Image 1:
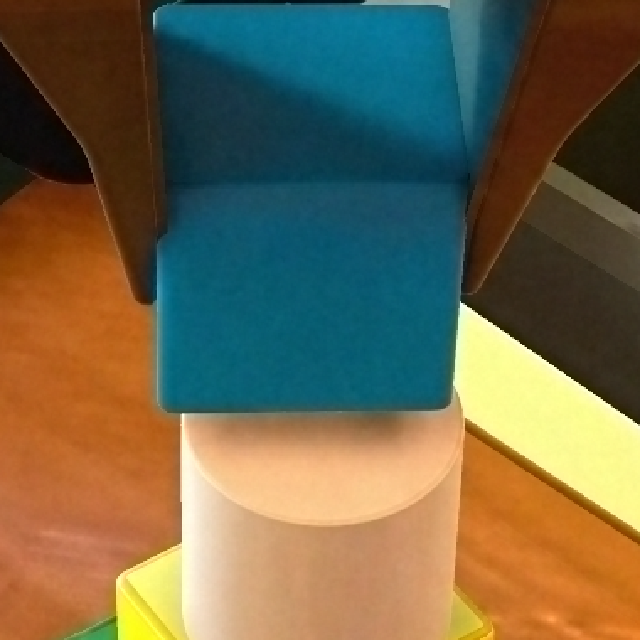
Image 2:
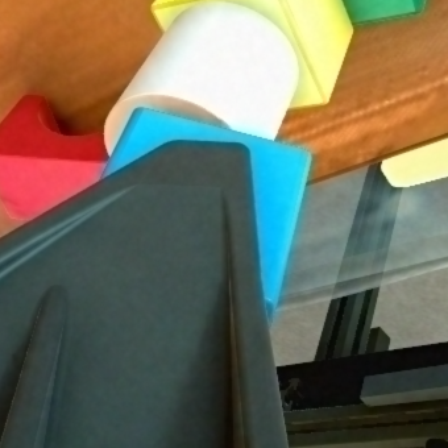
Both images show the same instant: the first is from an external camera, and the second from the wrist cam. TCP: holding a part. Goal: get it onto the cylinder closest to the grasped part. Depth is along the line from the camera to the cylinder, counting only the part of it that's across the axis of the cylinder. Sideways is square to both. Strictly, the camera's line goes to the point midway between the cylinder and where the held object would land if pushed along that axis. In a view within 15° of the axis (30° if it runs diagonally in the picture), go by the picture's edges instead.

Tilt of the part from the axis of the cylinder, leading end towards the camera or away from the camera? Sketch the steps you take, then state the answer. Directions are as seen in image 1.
If it were straight, the part would be seen about 45° from end-on
It's seen about 50° from end-on
Its back end leans 50 - 45 = 5° away from the camera, so its leading end points towards the camera
Final answer: Towards

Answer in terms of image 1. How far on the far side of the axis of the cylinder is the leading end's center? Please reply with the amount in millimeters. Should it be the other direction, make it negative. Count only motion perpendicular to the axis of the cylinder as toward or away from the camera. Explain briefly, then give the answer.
Image 1: leading end at (300, 318), cylinder at (323, 416)
Image 2: leading end at (214, 187), cylinder at (177, 158)
Let g be the gap along the axis, d the offset away from image 1's camera, and s the offset to the right in image 1
s ≈ -2.6 mm
In image 1 it looks 9.9 mm out along the axis: 0.68 g + 0.73 d = 9.9
In image 2 it looks 7.7 mm across the axis (right is positive): 0.98 d + 0.21 s = 7.7
Solving: g = 5.5 mm, d = 8.4 mm
Final answer: +8.4

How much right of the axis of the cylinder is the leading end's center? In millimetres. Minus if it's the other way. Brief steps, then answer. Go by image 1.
Leading end at (300, 318), cylinder at (323, 416)
Gap along the axis ≈ 5.5 mm
Pushed straight on, it lands at (299, 356)
Its miss has a component of 25.5 px left
Scale that way ≈ 9.87 px/mm
Offset = 25.5 / 9.87 = 2.6 mm
Final answer: -2.6

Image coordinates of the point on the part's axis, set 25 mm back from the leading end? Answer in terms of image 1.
(305, 122)

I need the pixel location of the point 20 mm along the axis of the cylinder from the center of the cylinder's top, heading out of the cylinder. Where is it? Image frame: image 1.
(327, 276)

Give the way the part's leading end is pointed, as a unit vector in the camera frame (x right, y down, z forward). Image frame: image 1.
[-0.04, 0.75, 0.65]

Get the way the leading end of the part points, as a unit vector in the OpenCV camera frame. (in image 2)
[0.20, -0.66, 0.72]

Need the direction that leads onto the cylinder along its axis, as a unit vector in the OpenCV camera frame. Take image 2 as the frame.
[0.28, -0.64, 0.72]

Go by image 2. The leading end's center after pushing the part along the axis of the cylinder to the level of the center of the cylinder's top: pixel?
(224, 165)
